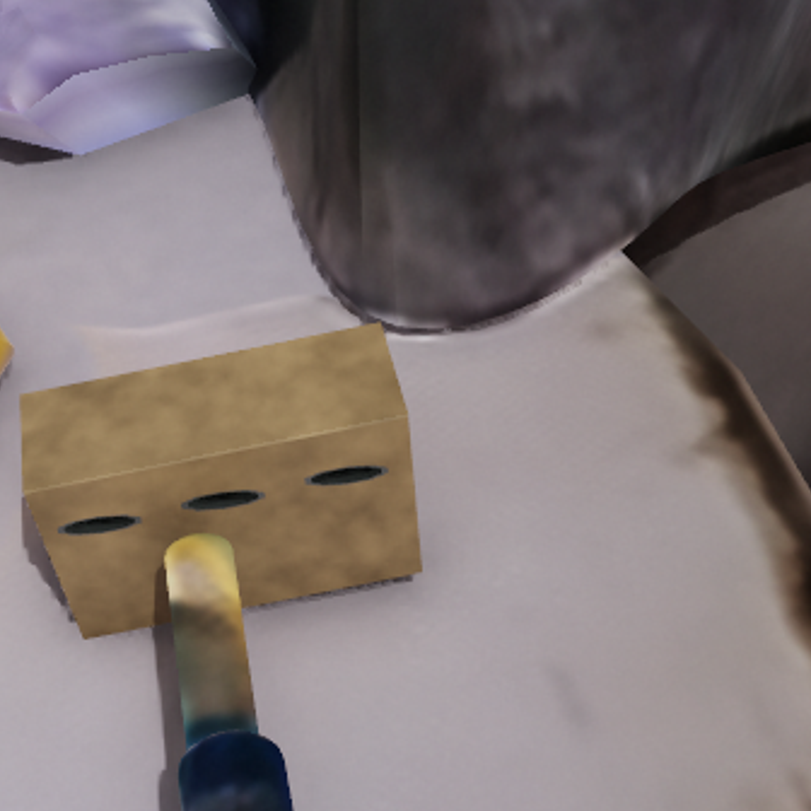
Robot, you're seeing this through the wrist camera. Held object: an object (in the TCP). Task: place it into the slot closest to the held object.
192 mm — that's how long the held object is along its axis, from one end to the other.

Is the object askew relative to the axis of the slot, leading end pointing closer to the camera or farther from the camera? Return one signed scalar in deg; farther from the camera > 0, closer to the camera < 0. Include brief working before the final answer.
Leading end at (196, 534)
50 mm back along its center line: (225, 753)
If it were straight, that would be at (226, 750)
The difference has a component of 3.1 px farther from the camera
At about 3.29 px/mm, that's 3.1 / 3.29 = 0.9 mm
Its tail end leans asin(0.9 / 50) = 1° that way, so its leading end points closer to the camera
Final answer: -1

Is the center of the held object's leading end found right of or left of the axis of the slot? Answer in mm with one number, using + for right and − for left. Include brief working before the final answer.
Leading end at (196, 534), slot at (223, 500)
Gap along the axis ≈ 6.0 mm
Pushed straight in, it lands at (192, 512)
Its miss has a component of 31.4 px left
Scale that way ≈ 5.14 px/mm
Offset = 31.4 / 5.14 = 6.1 mm
Final answer: -6.1

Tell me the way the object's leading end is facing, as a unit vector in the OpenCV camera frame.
[-0.14, -0.76, 0.64]
